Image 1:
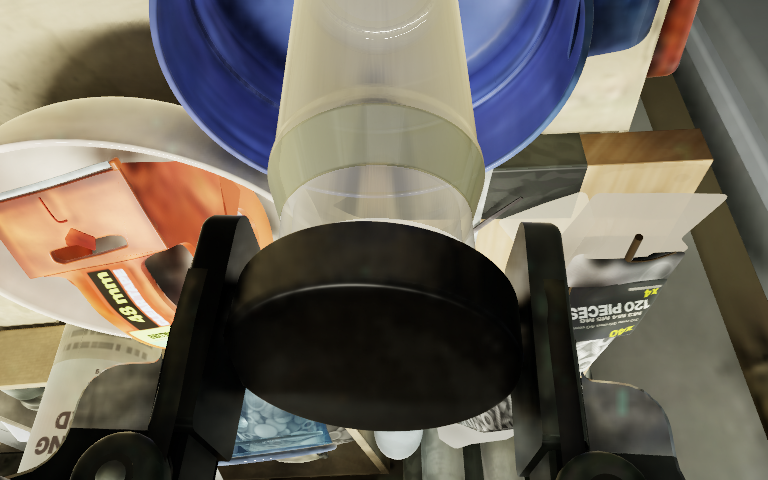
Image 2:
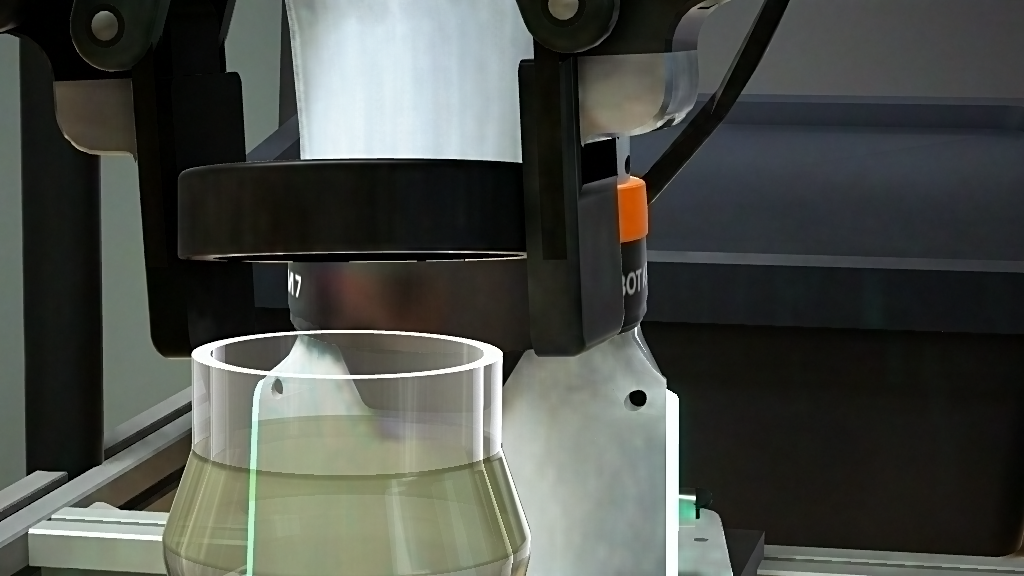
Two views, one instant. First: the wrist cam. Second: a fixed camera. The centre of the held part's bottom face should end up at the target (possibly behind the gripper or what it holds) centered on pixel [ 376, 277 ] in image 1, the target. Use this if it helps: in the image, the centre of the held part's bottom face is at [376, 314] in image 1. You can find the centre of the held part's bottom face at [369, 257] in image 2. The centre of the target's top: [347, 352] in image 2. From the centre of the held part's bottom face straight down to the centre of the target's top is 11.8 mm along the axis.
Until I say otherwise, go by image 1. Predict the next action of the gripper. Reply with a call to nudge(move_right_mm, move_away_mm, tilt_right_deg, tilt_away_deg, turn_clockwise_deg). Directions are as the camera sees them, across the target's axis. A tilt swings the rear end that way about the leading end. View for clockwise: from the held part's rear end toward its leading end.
nudge(0.1, 6.8, 4, 7, 0)

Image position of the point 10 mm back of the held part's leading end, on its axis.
[372, 364]

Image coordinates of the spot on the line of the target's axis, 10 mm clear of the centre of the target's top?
[376, 322]

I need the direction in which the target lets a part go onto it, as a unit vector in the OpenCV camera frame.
[-0.01, -0.83, 0.56]

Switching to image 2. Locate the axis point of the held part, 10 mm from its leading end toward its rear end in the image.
[368, 181]

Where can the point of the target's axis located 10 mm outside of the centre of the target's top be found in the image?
[348, 276]

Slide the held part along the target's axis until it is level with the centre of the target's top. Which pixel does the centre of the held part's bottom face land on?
[368, 345]

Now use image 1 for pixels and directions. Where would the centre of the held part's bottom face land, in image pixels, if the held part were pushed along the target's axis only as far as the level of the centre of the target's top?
[376, 259]
